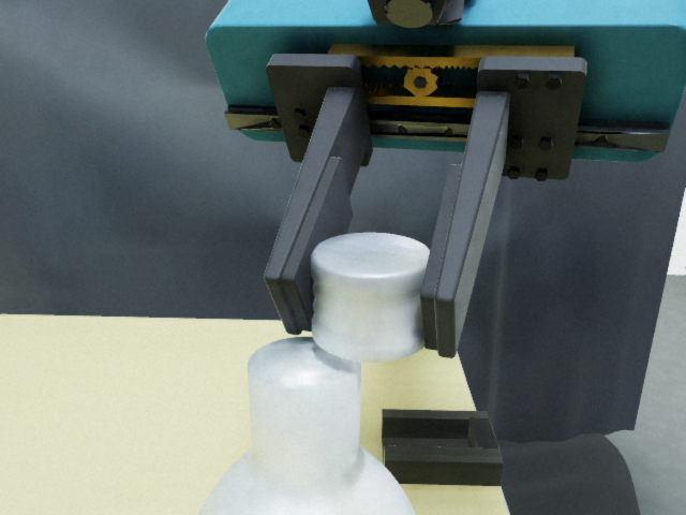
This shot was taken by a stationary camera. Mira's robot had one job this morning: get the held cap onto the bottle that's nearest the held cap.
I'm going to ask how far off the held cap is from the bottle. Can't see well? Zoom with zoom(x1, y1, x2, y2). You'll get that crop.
zoom(100, 145, 470, 515)
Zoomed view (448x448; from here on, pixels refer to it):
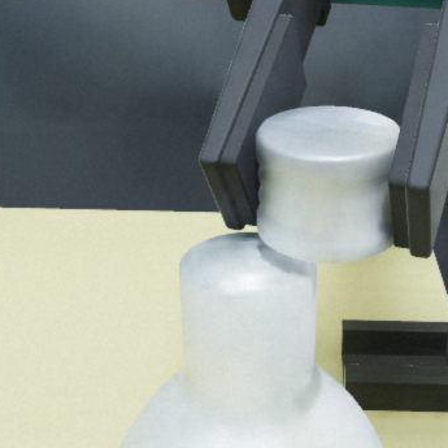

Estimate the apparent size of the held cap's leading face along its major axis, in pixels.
142

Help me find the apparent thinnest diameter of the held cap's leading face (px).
67

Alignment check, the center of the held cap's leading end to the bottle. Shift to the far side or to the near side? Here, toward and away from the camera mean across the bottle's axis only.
Near side

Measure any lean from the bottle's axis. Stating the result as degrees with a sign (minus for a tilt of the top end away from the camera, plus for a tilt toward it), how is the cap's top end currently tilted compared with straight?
+2°

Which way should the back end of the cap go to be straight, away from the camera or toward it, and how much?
Away from the camera, 2 degrees.

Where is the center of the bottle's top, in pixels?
[248, 262]

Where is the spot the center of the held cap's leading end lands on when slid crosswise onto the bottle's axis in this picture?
[248, 246]

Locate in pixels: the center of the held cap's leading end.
[328, 230]

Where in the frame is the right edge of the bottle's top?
[317, 263]

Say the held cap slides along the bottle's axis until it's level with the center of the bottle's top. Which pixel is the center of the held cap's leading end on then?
[327, 246]

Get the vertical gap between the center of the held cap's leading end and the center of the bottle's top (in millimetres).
3.6
